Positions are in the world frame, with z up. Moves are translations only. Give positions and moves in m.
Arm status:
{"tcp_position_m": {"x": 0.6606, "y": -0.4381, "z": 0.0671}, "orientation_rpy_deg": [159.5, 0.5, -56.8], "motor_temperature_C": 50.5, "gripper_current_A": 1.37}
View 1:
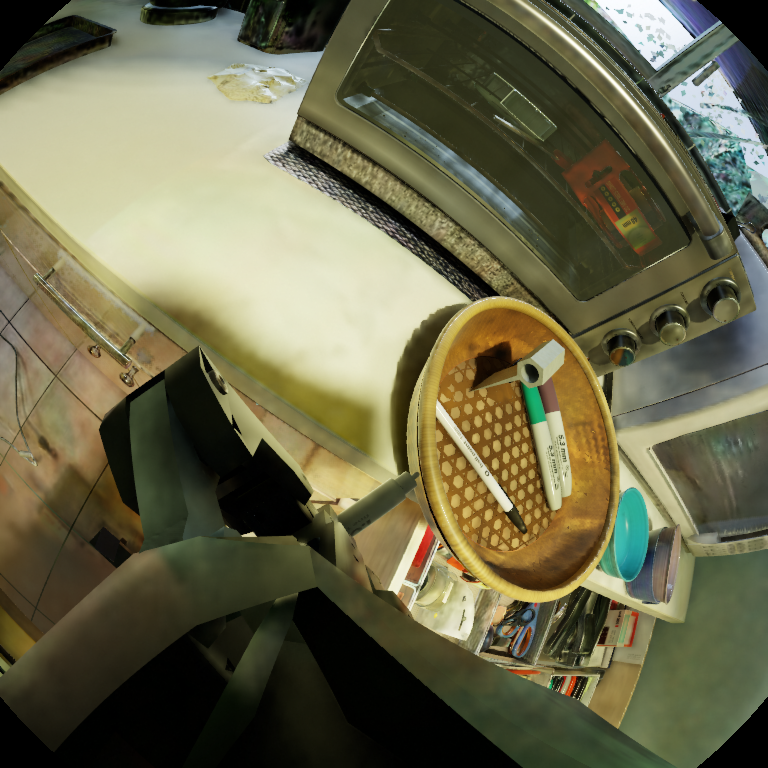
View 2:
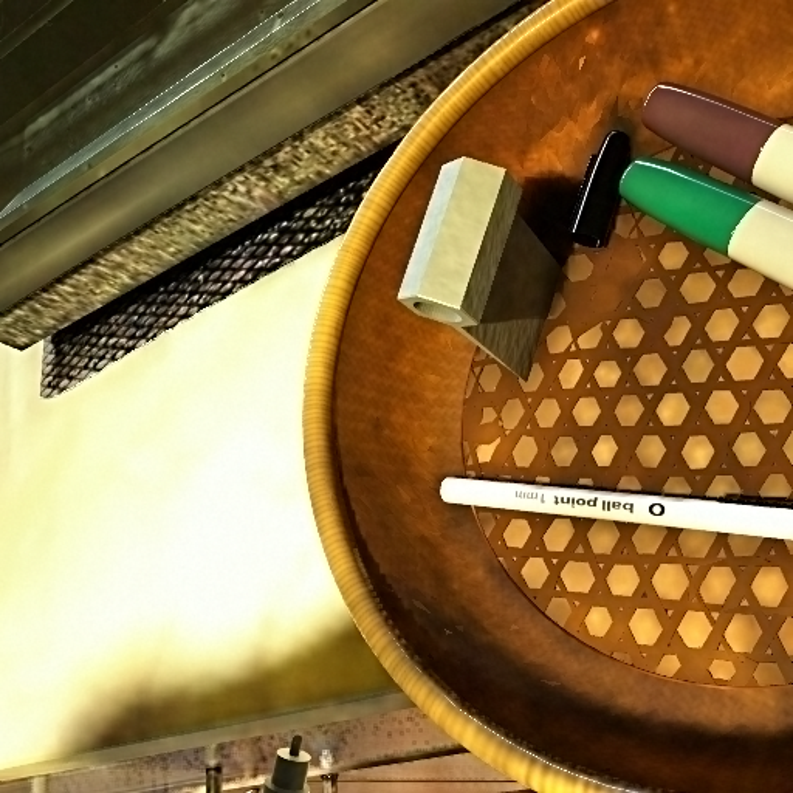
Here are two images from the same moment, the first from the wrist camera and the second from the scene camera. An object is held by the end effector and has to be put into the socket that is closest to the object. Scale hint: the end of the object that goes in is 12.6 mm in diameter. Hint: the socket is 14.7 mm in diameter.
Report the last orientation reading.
[159.5, 0.5, -56.8]
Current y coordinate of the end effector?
-0.4381
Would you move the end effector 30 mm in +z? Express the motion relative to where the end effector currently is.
{"x": 0.0000, "y": 0.0000, "z": 0.0300}
